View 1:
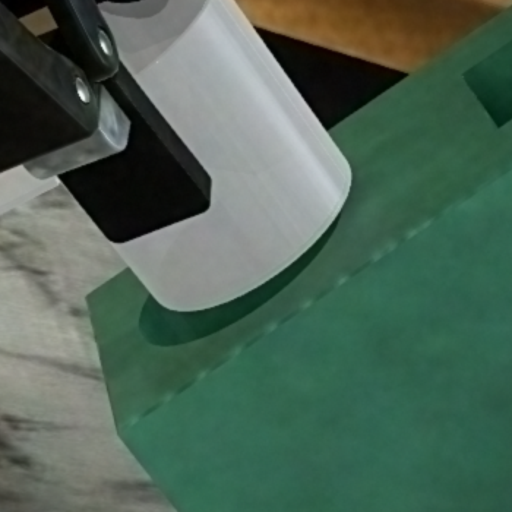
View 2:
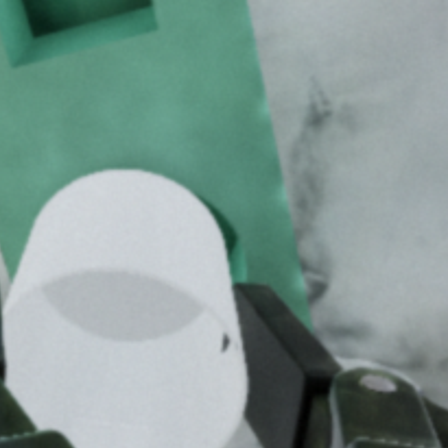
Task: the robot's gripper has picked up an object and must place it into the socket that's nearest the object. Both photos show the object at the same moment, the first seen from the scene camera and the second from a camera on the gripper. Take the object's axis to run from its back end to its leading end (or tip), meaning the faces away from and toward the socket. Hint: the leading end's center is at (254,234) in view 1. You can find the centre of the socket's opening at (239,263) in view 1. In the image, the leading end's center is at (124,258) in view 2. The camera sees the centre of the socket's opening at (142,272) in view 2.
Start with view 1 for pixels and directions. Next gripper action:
Move the object 5.6 mm left and 2.2 mm toward the camera. Then push it straight in.
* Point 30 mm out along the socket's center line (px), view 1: (151,146)
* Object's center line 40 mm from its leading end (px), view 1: (138,78)
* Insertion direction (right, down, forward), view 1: [0.57, 0.74, 0.35]
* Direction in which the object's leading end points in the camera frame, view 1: [0.56, 0.74, 0.37]
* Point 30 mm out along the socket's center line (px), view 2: (135,341)
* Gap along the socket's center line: 2.1 mm
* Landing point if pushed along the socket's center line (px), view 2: (125,254)
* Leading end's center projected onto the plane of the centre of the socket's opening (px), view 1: (260,242)
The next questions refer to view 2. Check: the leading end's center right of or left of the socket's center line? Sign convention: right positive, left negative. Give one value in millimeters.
-4.5
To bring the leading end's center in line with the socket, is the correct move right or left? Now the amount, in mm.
Right, 4.5 mm
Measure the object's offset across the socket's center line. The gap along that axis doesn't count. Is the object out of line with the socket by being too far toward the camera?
Yes
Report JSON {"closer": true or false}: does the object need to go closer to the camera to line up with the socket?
{"closer": false}
